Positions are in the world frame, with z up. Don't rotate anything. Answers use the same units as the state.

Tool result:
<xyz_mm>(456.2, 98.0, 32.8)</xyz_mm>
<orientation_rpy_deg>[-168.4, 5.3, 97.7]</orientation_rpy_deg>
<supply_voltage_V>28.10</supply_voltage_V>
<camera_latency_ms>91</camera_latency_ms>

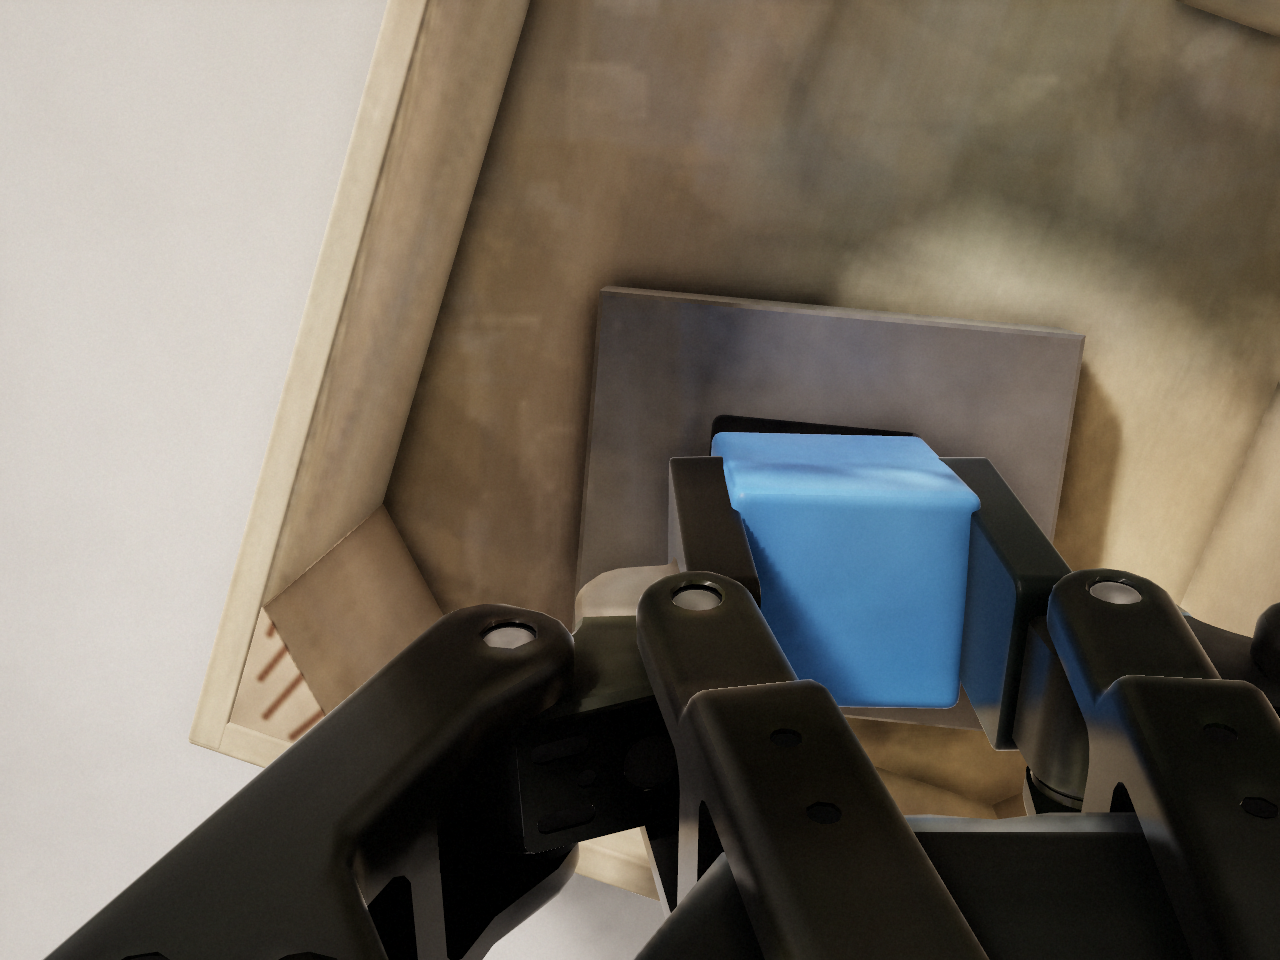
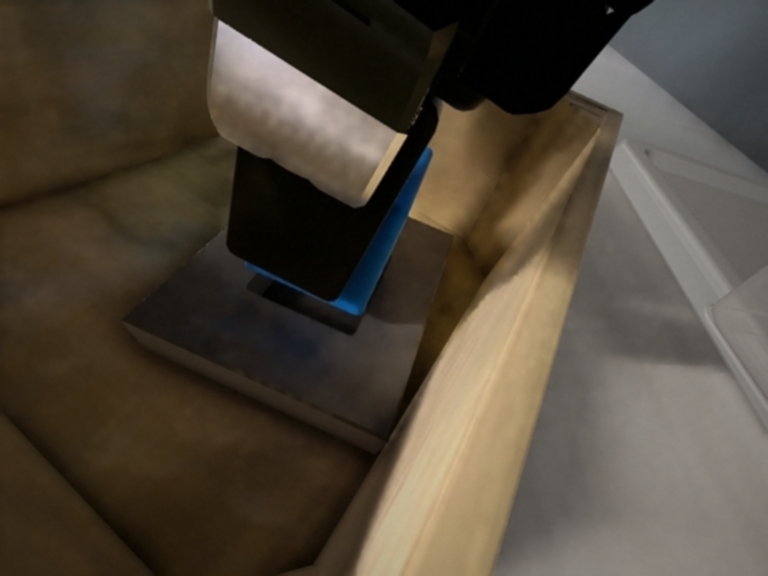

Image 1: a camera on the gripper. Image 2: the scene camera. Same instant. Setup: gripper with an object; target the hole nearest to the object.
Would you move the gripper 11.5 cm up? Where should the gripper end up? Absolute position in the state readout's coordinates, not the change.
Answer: (456.2, 98.0, 147.8)
